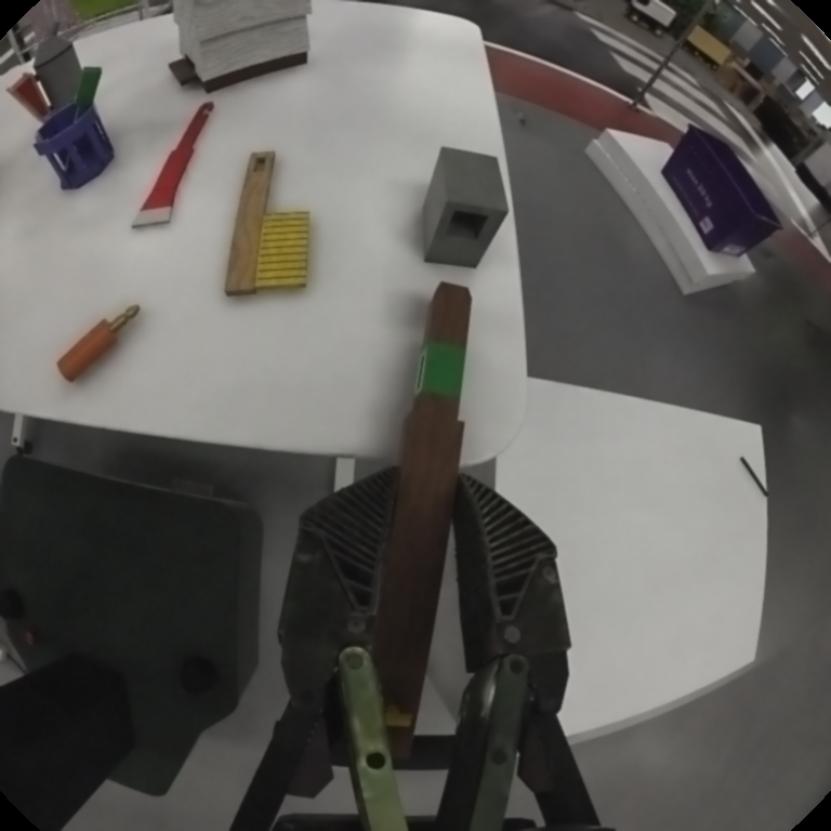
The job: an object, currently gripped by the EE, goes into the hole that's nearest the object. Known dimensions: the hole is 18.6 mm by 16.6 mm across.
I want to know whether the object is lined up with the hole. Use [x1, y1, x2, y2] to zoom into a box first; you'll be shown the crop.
[310, 170, 580, 440]
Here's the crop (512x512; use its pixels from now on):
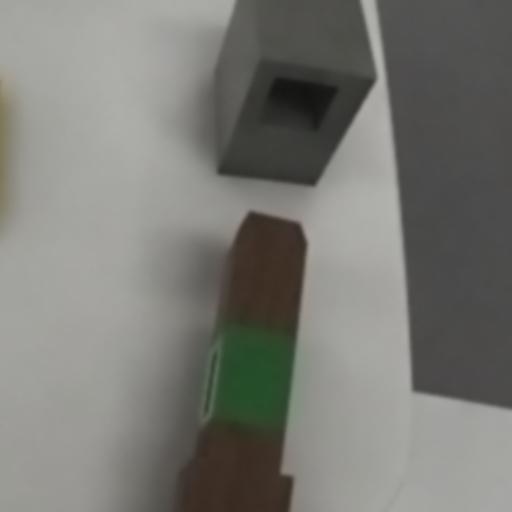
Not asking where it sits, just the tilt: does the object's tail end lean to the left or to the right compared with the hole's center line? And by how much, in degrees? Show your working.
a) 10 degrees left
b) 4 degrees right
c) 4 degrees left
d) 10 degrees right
Leading end at (267, 230)
50 mm back along its center line: (240, 428)
If it were straight, that would be at (278, 428)
The difference has a component of 38.0 px to the left
At about 4.6 px/mm, that's 38.0 / 4.6 = 8.3 mm
Its tail end leans asin(8.3 / 50) = 10° that way, so its leading end points to the right
Answer: a
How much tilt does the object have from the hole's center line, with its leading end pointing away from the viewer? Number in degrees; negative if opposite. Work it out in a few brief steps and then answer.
If it were straight, the object would be seen about 58° from end-on
It's seen about 60° from end-on
Its tail end leans 60 - 58 = 2° away from the viewer, so its leading end points toward the viewer
Answer: -2
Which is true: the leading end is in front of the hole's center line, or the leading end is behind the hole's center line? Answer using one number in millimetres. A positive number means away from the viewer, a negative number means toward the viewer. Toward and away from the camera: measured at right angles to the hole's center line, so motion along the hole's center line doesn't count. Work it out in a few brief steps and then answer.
Leading end at (267, 230), hole at (296, 105)
Gap along the axis ≈ 34.4 mm
Pushed straight in, it lands at (260, 122)
Its miss has a component of 14.6 px away from the viewer
Scale that way ≈ 2.45 px/mm
Offset = 14.6 / 2.45 = 6.0 mm
Answer: 6.0
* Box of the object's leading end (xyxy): [234, 208, 303, 250]
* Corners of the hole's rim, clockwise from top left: (275, 76), (339, 87), (316, 132), (256, 123)
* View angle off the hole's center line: 48 degrees
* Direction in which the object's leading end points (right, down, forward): [0.15, -0.97, 0.20]
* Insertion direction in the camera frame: [-0.01, -0.97, 0.24]
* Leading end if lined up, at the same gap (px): (308, 214)
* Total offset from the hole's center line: 11.5 mm
